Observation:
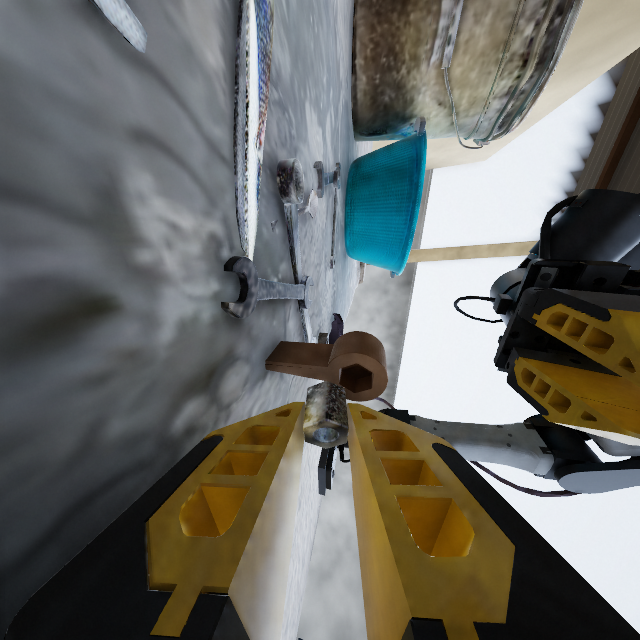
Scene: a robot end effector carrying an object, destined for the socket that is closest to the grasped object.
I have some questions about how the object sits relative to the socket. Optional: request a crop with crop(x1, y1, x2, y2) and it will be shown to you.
crop(290, 330, 440, 480)
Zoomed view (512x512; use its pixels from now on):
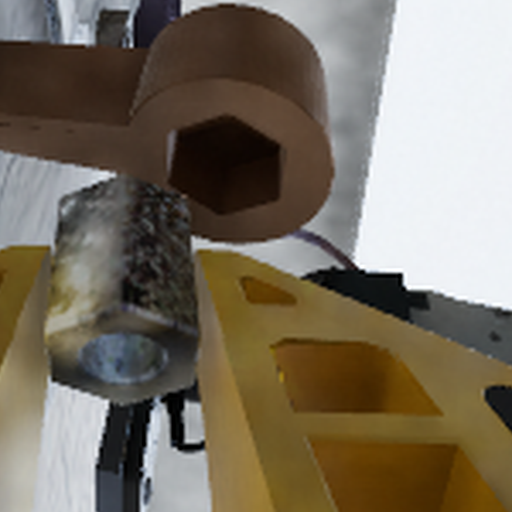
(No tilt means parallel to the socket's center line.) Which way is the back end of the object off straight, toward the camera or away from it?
Away from the camera, by 5°.
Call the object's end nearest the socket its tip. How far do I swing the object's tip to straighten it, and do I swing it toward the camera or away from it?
5°, away from the camera
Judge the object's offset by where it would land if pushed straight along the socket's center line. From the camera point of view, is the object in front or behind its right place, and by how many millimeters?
In front, 2 mm
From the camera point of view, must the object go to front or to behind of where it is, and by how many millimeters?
To behind, 2 mm
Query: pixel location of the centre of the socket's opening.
[224, 166]
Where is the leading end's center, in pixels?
[123, 223]
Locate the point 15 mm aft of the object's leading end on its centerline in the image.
[122, 328]
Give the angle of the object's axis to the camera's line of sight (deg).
51 degrees
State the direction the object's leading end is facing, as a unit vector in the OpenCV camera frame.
[0.03, -0.51, 0.86]
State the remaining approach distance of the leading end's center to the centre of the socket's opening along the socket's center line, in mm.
19 mm
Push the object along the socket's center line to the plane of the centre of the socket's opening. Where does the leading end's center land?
[146, 137]
